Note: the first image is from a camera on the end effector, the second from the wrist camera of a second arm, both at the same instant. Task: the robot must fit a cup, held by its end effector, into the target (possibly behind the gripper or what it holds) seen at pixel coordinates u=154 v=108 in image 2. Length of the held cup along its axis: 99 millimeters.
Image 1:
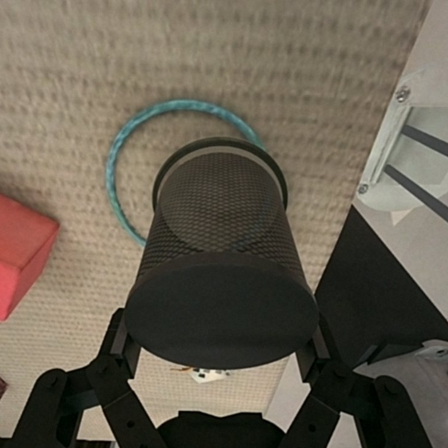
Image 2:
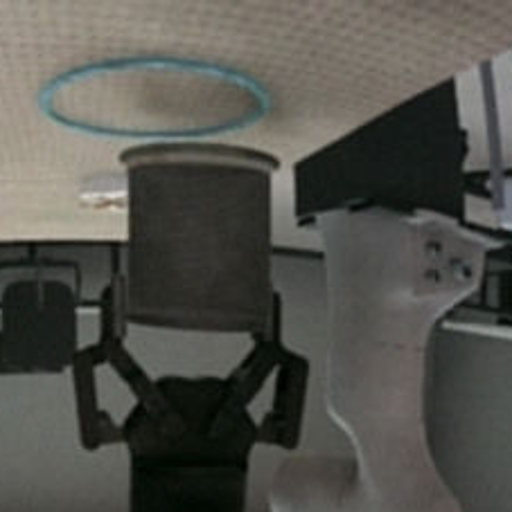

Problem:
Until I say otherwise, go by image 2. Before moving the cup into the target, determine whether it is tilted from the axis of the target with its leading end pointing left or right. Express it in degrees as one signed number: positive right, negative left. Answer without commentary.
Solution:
1
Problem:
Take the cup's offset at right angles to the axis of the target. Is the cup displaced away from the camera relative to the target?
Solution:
No
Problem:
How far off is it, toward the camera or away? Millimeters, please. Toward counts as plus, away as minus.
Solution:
+5 mm
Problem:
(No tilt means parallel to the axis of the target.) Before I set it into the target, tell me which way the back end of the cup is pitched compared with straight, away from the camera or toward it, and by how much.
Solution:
Away from the camera by 7°
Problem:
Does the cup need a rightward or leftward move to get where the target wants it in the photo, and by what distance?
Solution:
Leftward, 25 mm
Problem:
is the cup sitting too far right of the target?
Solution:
yes
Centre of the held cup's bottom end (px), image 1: (219,206)
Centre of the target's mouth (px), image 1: (189,198)
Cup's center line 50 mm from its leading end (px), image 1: (218,256)
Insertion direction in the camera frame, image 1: [0.03, -0.68, 0.73]
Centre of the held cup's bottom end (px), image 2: (199,155)
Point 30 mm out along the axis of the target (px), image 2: (155,154)
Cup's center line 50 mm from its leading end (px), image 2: (198,239)
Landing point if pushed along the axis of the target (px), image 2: (197,105)
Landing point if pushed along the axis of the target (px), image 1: (219,187)
